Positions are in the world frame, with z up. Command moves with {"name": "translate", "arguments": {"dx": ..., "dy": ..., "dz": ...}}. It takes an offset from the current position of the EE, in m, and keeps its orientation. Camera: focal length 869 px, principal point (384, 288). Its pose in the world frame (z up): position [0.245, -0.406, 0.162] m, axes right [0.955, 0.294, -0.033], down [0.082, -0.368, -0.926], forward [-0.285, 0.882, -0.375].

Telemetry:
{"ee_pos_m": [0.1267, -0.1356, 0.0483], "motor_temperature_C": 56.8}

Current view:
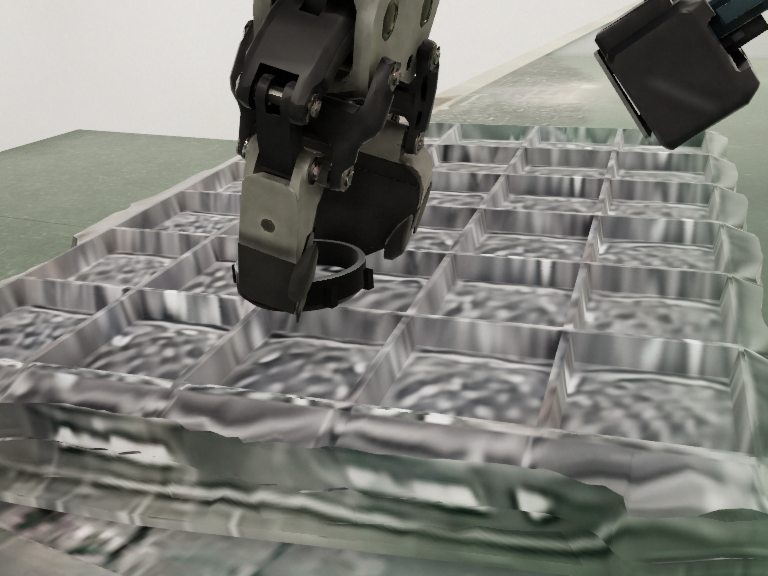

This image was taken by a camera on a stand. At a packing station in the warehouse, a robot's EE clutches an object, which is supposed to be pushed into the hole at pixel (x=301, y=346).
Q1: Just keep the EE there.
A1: {"name": "translate", "arguments": {"dx": 0.0000, "dy": 0.0000, "dz": 0.0000}}
